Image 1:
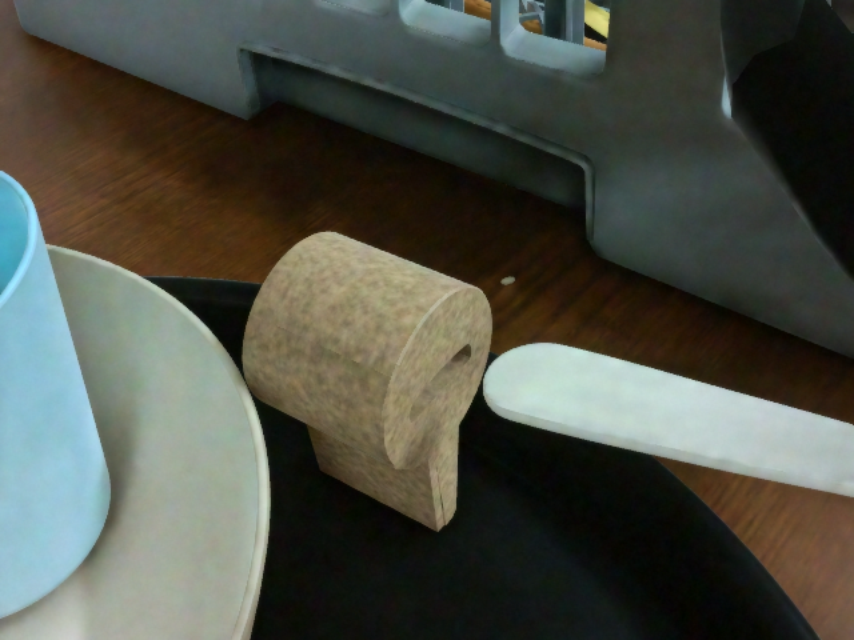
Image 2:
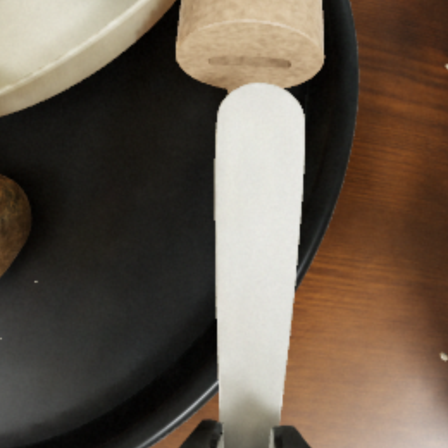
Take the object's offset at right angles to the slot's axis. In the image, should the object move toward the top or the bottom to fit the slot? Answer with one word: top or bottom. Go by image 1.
bottom
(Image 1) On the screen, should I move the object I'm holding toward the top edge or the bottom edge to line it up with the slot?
bottom
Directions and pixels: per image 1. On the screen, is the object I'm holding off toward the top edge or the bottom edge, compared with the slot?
top
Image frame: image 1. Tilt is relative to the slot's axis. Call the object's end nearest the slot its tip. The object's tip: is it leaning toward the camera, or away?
away
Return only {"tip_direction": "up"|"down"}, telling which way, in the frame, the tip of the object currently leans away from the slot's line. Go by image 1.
{"tip_direction": "down"}
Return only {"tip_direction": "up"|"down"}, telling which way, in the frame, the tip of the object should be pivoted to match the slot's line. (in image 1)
{"tip_direction": "up"}
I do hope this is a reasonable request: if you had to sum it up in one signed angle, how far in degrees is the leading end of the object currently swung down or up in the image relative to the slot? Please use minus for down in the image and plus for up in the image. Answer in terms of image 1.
-5.9°
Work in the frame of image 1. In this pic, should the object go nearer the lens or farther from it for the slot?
Farther
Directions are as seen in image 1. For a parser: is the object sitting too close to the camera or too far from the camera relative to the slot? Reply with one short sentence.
It is too close to the camera.
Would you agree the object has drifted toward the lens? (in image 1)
Yes
